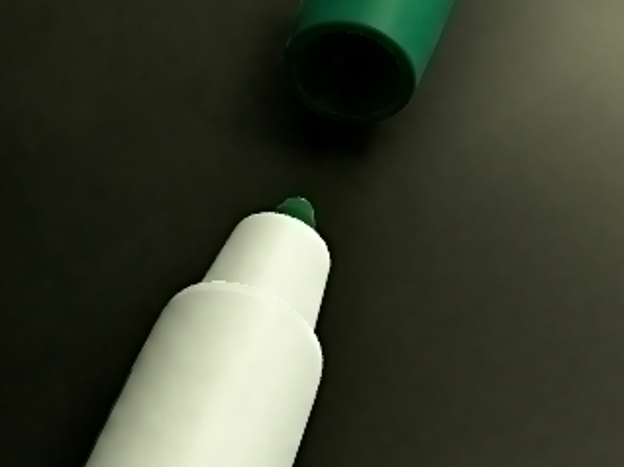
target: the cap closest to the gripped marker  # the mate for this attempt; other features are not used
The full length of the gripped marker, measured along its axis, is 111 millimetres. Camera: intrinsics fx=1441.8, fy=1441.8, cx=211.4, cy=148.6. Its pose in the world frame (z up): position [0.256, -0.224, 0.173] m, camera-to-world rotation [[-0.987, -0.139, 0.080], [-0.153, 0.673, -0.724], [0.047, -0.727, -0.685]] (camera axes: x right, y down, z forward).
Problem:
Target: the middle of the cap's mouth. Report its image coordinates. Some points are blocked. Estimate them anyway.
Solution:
(347, 75)

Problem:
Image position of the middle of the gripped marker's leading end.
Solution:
(299, 207)

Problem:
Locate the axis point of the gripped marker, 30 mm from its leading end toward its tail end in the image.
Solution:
(213, 408)

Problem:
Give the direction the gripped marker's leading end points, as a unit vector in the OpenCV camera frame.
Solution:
[0.32, -0.62, 0.72]

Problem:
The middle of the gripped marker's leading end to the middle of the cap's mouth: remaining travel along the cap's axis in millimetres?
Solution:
22 mm

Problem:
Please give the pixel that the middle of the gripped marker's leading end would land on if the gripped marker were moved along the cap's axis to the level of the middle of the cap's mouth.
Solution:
(349, 85)

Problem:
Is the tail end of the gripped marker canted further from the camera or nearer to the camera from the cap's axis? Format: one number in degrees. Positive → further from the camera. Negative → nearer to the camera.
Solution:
-2

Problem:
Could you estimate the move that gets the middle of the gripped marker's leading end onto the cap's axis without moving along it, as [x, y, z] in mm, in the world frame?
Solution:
[0.4, -0.1, 1.5]

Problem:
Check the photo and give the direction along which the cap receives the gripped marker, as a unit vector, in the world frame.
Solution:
[-0.17, -0.99, 0.01]

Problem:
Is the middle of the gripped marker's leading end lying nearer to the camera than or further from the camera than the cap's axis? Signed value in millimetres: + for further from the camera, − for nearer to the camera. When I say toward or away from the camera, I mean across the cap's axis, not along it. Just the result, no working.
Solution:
1

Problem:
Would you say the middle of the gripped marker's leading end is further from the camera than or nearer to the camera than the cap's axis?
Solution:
further
